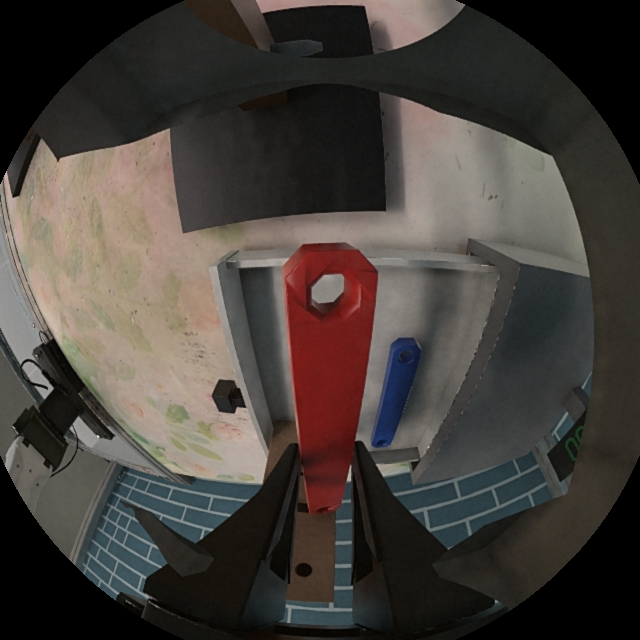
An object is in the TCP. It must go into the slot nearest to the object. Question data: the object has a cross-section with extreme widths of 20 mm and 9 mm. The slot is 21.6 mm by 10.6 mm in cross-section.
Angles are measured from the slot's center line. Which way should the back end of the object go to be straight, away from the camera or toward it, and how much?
Toward the camera, 2 degrees.
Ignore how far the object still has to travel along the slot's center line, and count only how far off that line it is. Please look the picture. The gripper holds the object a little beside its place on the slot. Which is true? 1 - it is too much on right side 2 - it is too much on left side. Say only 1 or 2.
1
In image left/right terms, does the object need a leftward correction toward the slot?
Yes
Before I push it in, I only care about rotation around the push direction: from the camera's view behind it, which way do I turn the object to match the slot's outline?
Clockwise
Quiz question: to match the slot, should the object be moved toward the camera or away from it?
Away from it
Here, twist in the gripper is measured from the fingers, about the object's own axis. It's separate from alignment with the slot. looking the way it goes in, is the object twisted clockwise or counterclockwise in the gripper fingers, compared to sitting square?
counterclockwise
